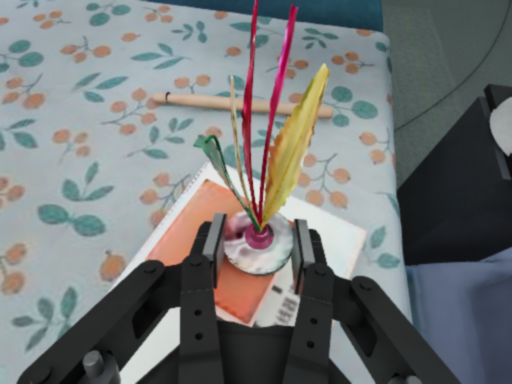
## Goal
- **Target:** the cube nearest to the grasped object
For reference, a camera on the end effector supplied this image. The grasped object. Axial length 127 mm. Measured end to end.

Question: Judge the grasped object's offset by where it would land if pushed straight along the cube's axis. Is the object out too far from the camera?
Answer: No
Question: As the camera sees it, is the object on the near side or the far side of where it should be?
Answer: the near side
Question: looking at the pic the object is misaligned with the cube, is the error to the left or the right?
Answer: to the right
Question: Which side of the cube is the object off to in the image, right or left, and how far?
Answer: Right, 21.4 mm
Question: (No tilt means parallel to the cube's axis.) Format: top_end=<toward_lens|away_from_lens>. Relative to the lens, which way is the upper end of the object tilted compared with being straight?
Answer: top_end=away_from_lens
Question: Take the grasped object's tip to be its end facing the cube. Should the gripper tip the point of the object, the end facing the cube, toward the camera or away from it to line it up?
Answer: Away from it
